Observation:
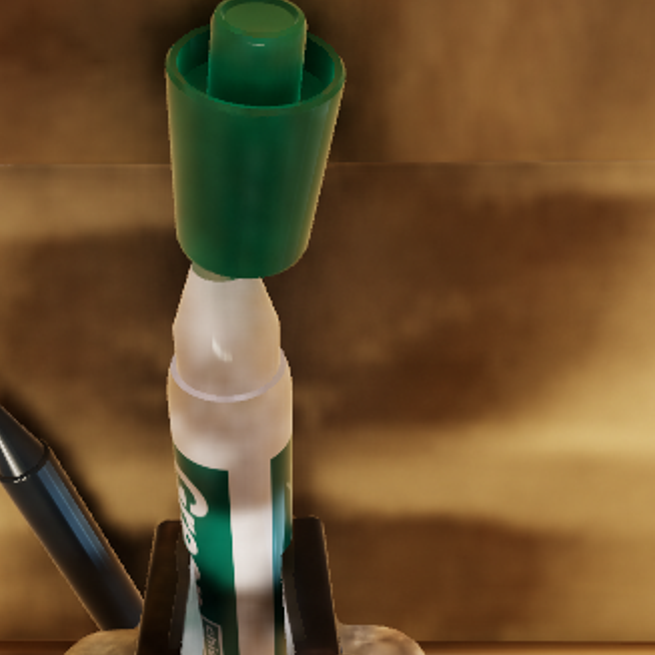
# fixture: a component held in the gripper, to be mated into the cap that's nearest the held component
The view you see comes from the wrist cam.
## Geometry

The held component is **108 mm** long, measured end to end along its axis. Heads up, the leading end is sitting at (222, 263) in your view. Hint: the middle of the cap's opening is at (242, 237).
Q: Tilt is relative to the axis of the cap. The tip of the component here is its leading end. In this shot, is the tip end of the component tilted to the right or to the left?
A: It's tilted to the left.

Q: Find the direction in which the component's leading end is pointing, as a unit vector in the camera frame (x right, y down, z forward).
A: [-0.05, -0.71, -0.70]

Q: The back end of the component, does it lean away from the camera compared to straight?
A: No

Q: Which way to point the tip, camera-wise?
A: Toward the camera.

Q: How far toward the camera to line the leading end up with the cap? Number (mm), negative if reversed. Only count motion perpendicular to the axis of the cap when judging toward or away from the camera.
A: 1.4

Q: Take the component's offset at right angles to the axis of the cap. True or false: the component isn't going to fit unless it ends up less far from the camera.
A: True

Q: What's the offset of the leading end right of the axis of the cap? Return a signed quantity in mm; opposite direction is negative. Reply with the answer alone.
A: -2.3

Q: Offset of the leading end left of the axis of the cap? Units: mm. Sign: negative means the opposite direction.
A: 2.3

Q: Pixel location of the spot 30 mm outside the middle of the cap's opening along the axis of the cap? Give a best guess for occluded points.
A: (229, 403)

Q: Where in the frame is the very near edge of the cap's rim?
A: (240, 275)

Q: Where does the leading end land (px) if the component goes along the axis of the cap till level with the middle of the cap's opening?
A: (224, 228)

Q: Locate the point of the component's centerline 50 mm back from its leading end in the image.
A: (237, 522)
